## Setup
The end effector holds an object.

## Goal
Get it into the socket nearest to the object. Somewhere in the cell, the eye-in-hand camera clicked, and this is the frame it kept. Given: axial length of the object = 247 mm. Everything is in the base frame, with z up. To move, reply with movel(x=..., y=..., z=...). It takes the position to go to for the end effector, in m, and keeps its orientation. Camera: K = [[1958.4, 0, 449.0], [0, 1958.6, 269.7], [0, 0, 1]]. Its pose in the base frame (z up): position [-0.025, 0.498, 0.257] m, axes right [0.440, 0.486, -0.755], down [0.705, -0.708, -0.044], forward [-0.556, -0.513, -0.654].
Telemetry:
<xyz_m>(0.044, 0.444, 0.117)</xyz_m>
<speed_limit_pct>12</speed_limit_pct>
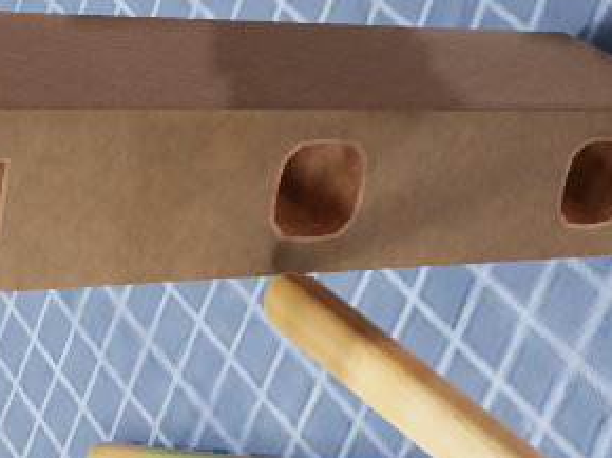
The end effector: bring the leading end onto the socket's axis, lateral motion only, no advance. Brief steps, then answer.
Now at (0.044, 0.444, 0.117)
Move by (-0.004, 0.010, -0.008)
x: 0.044 - 0.004 = 0.040
y: 0.444 + 0.010 = 0.454
z: 0.117 - 0.008 = 0.109
So: movel(x=0.040, y=0.454, z=0.109)
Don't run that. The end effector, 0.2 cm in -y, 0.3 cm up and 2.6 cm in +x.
movel(x=0.070, y=0.442, z=0.120)
